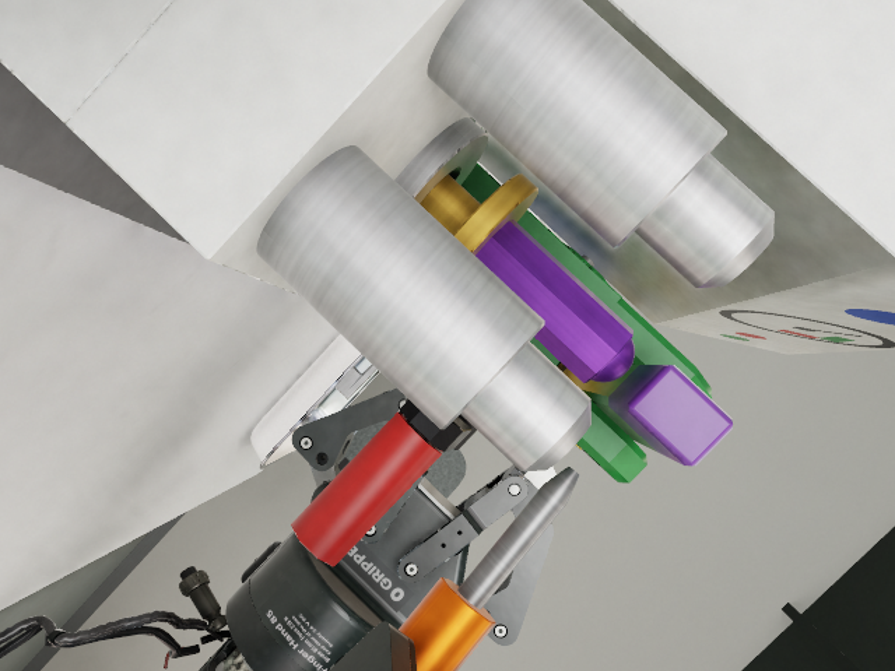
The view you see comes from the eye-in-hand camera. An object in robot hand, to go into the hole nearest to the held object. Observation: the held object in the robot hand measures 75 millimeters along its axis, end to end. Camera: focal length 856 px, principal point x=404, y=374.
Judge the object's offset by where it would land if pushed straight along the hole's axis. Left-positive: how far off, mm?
-3.0 mm

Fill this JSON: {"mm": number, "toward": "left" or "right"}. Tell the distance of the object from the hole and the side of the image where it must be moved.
{"mm": 3.0, "toward": "left"}

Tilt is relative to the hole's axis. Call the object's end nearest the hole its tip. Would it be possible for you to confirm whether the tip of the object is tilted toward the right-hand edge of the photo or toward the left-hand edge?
It is tilted toward the left-hand edge.

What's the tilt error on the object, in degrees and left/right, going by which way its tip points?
4.9° left

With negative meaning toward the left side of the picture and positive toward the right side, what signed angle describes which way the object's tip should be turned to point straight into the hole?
+4.9°

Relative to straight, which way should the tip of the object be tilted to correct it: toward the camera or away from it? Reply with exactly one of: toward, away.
toward

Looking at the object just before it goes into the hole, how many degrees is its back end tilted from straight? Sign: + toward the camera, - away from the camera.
+4.2°
